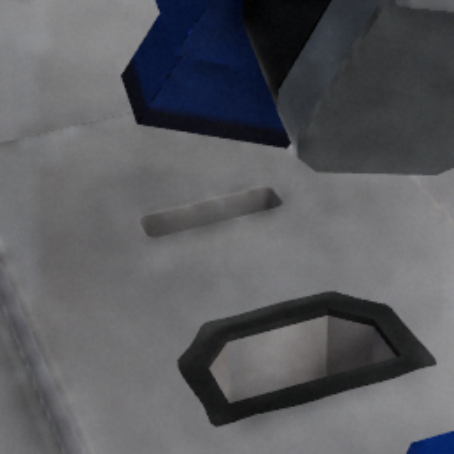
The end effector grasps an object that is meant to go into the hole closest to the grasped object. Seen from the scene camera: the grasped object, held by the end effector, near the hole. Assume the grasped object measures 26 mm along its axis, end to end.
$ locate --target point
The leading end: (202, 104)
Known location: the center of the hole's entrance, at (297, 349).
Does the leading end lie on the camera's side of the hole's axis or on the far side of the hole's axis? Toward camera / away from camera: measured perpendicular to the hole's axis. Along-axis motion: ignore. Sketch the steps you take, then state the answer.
Leading end at (202, 104), hole at (297, 349)
Gap along the axis ≈ 26.3 mm
Pushed straight in, it lands at (214, 325)
Its miss has a component of 25.9 px away from the camera
Scale that way ≈ 6.14 px/mm
Offset = 25.9 / 6.14 = 4.2 mm
=> far side
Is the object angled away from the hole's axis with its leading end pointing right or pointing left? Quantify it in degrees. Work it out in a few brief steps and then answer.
Leading end at (202, 104)
10 mm back along its center line: (257, 26)
If it were straight, that would be at (197, 4)
The difference has a component of 58.9 px right
At about 11.41 px/mm, that's 58.9 / 11.41 = 5.2 mm
Its top leans asin(5.2 / 10) = 31° that way, so its leading end points left
=> left, 31°
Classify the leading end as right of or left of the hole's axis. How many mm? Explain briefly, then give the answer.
Leading end at (202, 104), hole at (297, 349)
Gap along the axis ≈ 26.3 mm
Pushed straight in, it lands at (214, 325)
Its miss has a component of 82.8 px left
Scale that way ≈ 9.76 px/mm
Offset = 82.8 / 9.76 = 8.5 mm
=> left, 8.5 mm
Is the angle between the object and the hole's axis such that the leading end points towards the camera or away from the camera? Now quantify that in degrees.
away, 10°
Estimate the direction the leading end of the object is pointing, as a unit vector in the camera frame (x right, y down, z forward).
[-0.43, 0.58, 0.69]
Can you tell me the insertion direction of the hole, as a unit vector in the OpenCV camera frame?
[0.09, 0.78, 0.62]
